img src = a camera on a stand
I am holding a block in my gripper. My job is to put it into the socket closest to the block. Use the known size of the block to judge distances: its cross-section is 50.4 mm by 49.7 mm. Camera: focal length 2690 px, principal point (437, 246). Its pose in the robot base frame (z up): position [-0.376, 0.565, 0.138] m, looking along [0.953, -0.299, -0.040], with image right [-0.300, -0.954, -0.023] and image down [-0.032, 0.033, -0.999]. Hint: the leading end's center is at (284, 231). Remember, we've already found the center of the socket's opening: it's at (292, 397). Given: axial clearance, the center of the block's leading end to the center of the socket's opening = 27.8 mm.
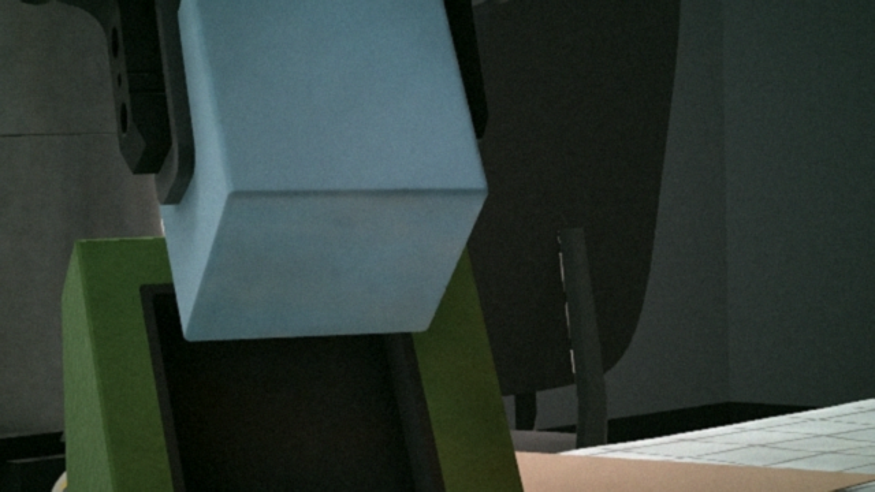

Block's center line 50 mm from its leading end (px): (337, 82)
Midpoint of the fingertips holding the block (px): (309, 160)
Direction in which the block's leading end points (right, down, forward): [-0.24, 0.54, 0.80]
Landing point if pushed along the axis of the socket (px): (259, 302)
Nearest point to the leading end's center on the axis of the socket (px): (320, 328)
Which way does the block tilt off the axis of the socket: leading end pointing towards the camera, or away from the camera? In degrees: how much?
Towards, 1°
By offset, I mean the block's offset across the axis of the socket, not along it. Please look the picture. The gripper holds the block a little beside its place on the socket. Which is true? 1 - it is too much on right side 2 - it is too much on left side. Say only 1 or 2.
2
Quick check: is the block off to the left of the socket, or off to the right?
It's off to the left.
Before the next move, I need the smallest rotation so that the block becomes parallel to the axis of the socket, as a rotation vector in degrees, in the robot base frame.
[0, -1, 0]
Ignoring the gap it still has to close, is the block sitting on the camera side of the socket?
No
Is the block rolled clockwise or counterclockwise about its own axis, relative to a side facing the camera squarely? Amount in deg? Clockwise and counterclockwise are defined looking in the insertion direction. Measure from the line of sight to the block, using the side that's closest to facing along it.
Counterclockwise, 26°
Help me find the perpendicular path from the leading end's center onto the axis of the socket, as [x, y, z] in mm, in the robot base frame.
[-12.5, -3.5, -18.7]
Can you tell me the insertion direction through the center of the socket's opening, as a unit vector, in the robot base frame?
[0.83, 0.00, -0.56]
